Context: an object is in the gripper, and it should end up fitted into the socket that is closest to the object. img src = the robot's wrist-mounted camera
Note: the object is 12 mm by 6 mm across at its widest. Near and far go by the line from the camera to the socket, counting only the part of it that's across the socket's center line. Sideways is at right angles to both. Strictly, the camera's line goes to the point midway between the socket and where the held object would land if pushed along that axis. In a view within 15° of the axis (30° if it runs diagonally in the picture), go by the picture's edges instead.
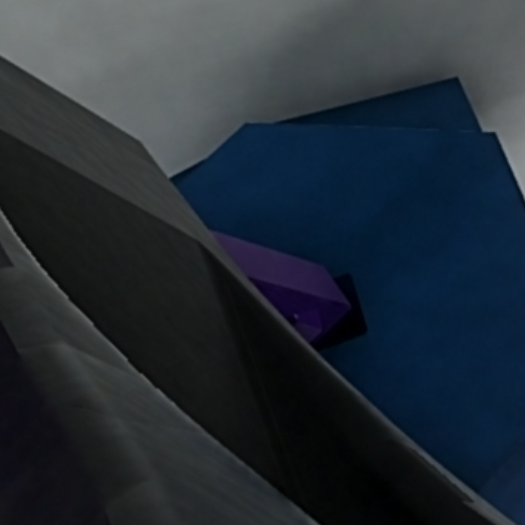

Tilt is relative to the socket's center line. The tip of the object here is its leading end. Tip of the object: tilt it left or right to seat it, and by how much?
Left by 23°
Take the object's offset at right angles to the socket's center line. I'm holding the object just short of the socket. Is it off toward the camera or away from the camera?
It's off toward the camera.
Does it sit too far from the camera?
No.
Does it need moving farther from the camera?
Yes.
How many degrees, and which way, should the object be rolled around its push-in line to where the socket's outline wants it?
14° clockwise.
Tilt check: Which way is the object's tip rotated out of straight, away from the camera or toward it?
The tip is rotated 12° away from the camera.
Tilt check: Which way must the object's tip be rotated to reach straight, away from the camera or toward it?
The tip must be rotated 12° toward the camera.
